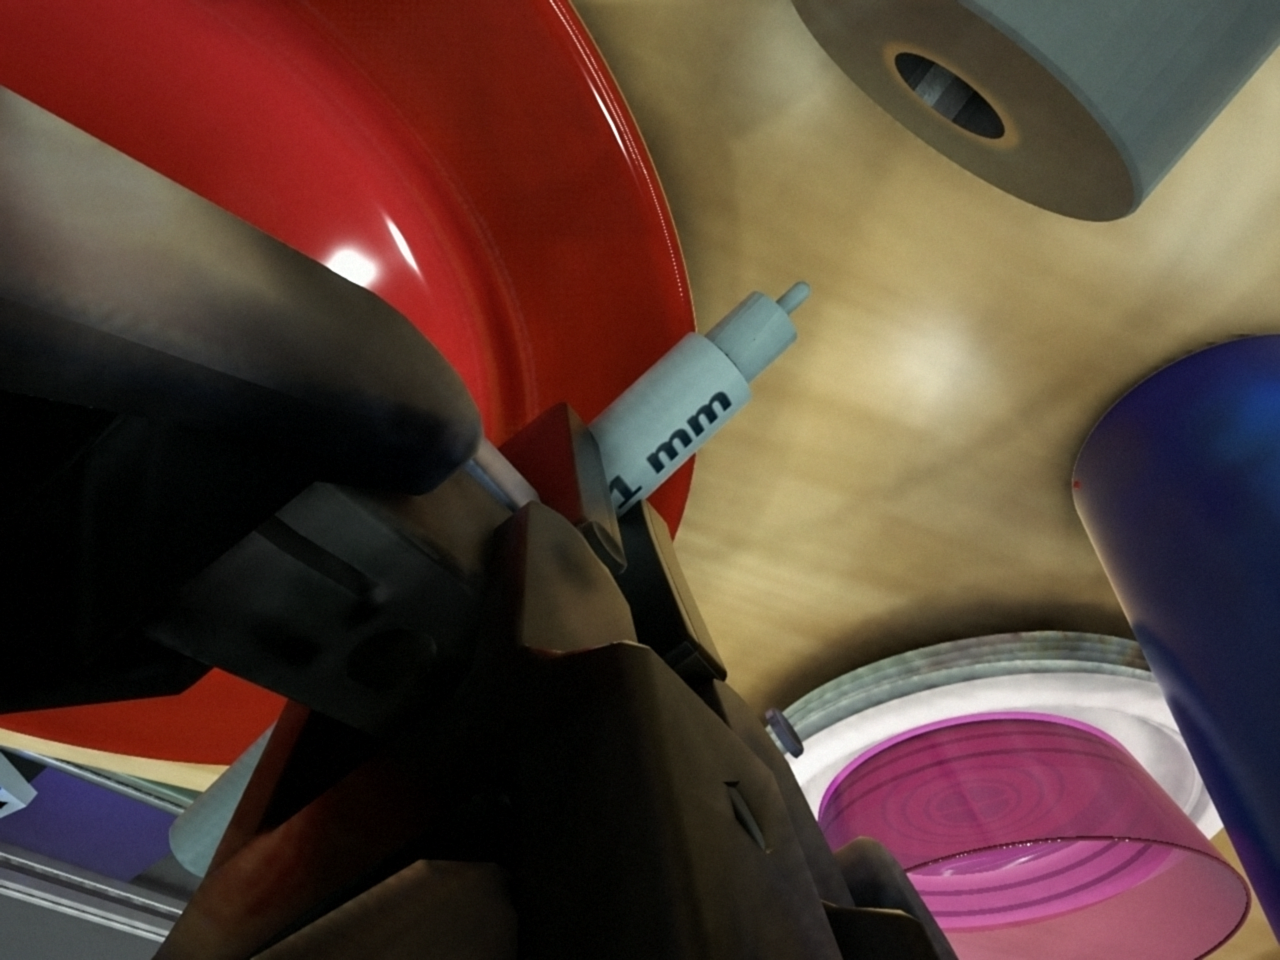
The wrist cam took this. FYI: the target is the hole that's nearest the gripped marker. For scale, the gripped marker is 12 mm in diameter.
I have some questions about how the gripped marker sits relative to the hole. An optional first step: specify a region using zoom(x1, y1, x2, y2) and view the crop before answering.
zoom(500, 0, 1090, 590)
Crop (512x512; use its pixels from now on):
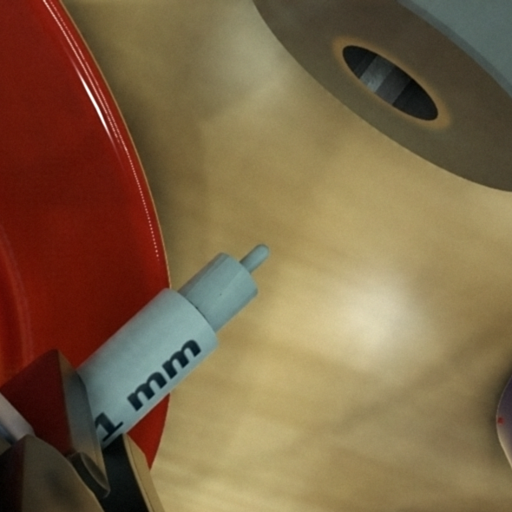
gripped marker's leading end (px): (267, 246)
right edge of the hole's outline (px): (436, 118)
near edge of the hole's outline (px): (401, 68)
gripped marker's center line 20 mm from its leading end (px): (173, 333)
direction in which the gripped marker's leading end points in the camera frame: [0.73, -0.68, 0.11]
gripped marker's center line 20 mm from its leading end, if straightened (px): (188, 350)
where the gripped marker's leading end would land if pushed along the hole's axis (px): (383, 94)
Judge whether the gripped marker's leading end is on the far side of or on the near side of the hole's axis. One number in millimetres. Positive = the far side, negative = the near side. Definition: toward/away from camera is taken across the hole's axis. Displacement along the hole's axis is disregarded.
6
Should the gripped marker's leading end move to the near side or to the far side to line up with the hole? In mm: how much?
6 mm to the near side
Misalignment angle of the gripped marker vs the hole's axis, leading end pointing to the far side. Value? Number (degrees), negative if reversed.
23
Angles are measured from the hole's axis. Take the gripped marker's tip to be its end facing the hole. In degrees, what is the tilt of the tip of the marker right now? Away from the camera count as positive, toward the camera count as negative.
+23°
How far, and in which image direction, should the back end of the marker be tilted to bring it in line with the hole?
9° to the right
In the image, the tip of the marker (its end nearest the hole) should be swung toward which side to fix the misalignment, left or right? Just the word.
left
